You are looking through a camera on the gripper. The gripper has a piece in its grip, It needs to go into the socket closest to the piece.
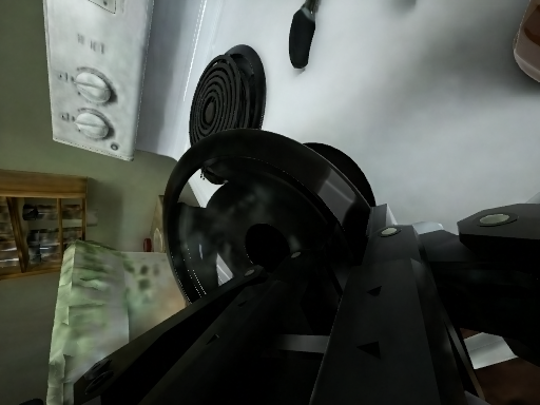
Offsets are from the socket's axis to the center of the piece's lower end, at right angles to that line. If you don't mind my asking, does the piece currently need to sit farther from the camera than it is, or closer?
farther

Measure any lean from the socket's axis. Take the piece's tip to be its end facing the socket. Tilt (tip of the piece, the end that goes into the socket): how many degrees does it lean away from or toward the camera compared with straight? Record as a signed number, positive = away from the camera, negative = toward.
13°

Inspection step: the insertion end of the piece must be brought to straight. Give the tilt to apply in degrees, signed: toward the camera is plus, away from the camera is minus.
13°

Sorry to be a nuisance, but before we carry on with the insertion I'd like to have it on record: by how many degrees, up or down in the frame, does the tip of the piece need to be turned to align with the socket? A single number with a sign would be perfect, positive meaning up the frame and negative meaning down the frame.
-17°

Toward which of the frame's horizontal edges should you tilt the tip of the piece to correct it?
Toward the bottom edge

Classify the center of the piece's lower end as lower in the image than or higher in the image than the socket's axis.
Lower

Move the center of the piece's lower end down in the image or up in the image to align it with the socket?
Up
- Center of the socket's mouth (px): (297, 218)
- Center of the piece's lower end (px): (266, 248)
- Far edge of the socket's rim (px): (252, 225)
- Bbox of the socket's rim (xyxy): [252, 143, 378, 297]
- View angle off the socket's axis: 39°
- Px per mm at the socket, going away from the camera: 0.7
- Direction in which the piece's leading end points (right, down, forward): [0.51, -0.22, 0.83]
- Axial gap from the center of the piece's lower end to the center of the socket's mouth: 64.8 mm
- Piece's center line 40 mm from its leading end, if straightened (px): (227, 255)
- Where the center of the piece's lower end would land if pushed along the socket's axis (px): (310, 240)
